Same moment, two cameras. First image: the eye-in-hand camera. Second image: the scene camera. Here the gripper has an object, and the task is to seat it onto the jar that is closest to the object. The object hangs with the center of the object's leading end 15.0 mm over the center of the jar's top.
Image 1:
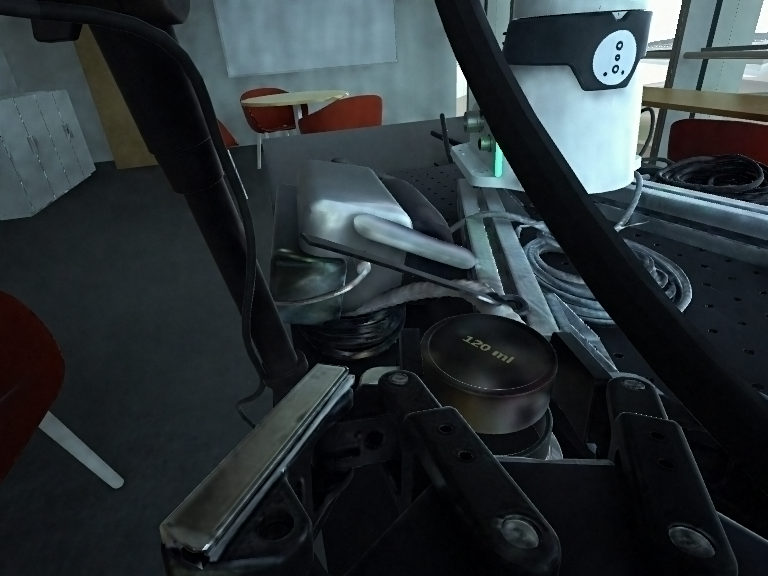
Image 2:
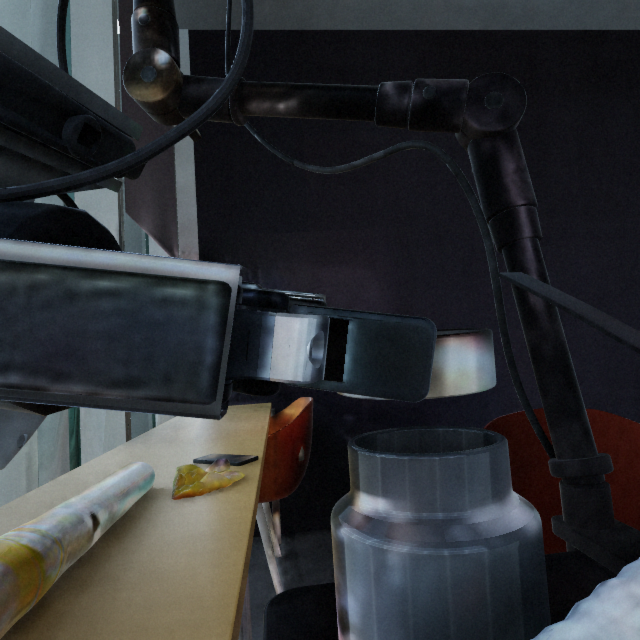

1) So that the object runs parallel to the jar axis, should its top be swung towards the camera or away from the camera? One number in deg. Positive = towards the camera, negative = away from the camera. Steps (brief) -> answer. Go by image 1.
If it were straight, the object would be seen about 50° from end-on
It's seen about 51° from end-on
Its top leans 51 - 50 = 1° away from the camera, so its lower end points towards the camera
Answer: 1
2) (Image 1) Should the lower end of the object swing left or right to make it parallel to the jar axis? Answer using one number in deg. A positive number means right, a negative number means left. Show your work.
Lower end at x=482, y=384
10 mm back along its center line: x=485, y=363
If it were straight, that would be at x=483, y=363
The difference has a component of 2.3 px right
At about 2.85 px/mm, that's 2.3 / 2.85 = 0.8 mm
Its top leans asin(0.8 / 10) = 5° that way, so its lower end points left
Answer: 5
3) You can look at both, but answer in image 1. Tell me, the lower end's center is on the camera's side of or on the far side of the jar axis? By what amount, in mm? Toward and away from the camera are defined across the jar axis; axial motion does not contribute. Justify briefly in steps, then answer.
Image 1: lower end at x=482, y=384, jar at x=491, y=411
Image 2: lower end at x=412, y=386, jar at x=423, y=437
Let g be the gap along the axis, d the offset away from image 1's camera, and s the offset to the right in image 1
s ≈ -3.9 mm
In image 1 it looks 9.0 mm out along the axis: 0.73 g + 0.69 d + 0.01 s = 9.0
In image 2 it looks -2.0 mm across the axis (right is positive): 0.98 d - 0.18 s = -2.0
Solving: g = 15.0 mm, d = -2.8 mm
Answer: 2.8 mm to the camera's side
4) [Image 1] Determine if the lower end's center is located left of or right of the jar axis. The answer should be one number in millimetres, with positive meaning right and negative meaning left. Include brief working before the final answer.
Lower end at x=482, y=384, jar at x=491, y=411
Gap along the axis ≈ 15.0 mm
Pushed straight on, it lands at x=481, y=414
Its miss has a component of 10.2 px left
Scale that way ≈ 2.65 px/mm
Offset = 10.2 / 2.65 = 3.8 mm
Answer: -3.8
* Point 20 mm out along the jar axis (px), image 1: x=493, y=370
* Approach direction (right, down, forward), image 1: [0.07, 0.88, 0.47]
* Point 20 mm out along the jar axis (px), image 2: x=417, y=370
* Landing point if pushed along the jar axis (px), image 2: x=416, y=434
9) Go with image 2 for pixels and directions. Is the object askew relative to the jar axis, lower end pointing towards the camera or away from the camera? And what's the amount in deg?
5 deg away
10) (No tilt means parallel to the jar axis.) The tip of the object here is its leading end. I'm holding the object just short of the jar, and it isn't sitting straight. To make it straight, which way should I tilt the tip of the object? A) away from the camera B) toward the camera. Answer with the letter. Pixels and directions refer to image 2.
B
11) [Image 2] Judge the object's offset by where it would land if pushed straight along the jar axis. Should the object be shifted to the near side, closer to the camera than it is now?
Yes
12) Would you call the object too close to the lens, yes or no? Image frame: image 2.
No
